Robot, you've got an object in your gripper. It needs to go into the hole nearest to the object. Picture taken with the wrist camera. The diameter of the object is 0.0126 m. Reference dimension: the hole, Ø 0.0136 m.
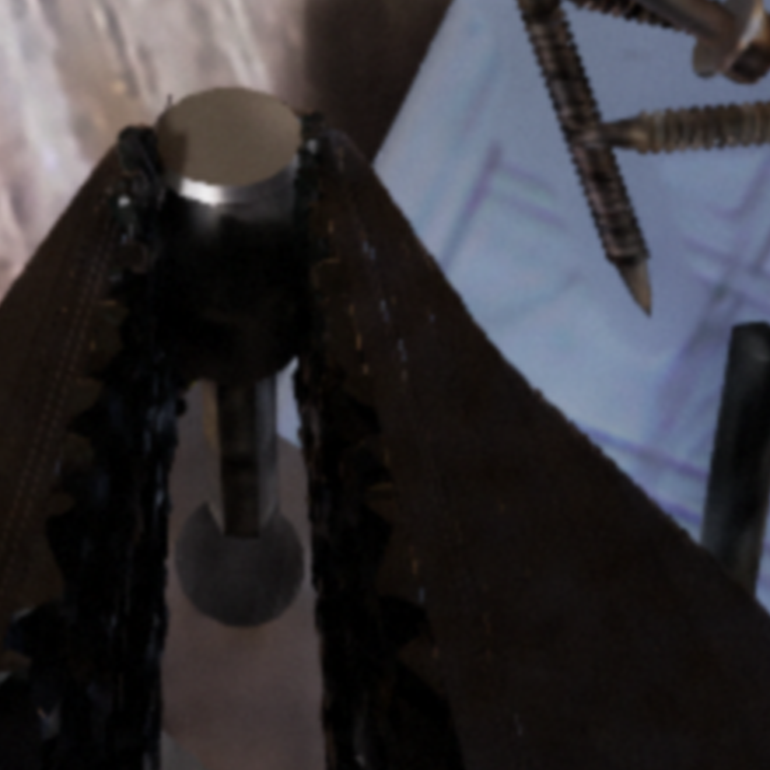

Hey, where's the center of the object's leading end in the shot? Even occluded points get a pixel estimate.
[244, 512]
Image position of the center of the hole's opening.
[239, 558]
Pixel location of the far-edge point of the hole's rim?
[250, 495]
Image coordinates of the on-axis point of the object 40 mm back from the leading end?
[231, 201]
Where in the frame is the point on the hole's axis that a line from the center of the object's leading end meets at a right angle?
[253, 479]
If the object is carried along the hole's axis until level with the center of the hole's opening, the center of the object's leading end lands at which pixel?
[230, 591]
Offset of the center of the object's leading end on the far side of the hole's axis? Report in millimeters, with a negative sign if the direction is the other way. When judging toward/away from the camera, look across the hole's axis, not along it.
-3.4
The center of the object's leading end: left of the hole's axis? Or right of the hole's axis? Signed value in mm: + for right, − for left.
-0.3
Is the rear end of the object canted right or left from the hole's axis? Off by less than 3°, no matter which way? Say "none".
Left
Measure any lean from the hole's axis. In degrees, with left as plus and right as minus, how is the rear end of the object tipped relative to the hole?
+7°
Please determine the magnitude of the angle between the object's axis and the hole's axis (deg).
7°
